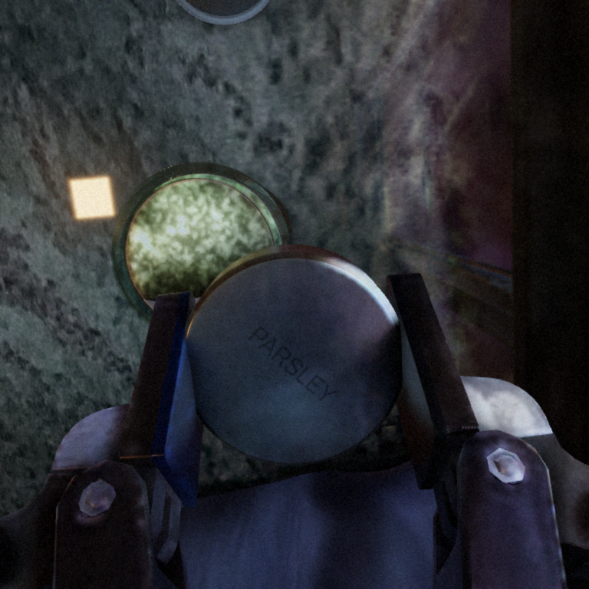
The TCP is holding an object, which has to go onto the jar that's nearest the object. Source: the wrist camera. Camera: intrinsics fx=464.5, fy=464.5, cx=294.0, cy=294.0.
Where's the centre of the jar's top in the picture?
(197, 258)
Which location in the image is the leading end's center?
(292, 344)
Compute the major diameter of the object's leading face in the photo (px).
201 px
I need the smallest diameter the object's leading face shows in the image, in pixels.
191 px
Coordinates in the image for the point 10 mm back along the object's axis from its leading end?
(293, 359)
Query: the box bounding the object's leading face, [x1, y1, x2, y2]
[191, 243, 392, 435]
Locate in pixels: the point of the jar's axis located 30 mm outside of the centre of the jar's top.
(160, 278)
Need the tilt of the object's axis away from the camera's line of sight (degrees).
18.3°
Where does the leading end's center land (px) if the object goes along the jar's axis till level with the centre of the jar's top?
(292, 336)
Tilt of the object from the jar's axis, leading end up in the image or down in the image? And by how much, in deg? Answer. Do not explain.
Up, 1.4°
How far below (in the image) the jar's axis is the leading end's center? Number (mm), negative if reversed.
18.5
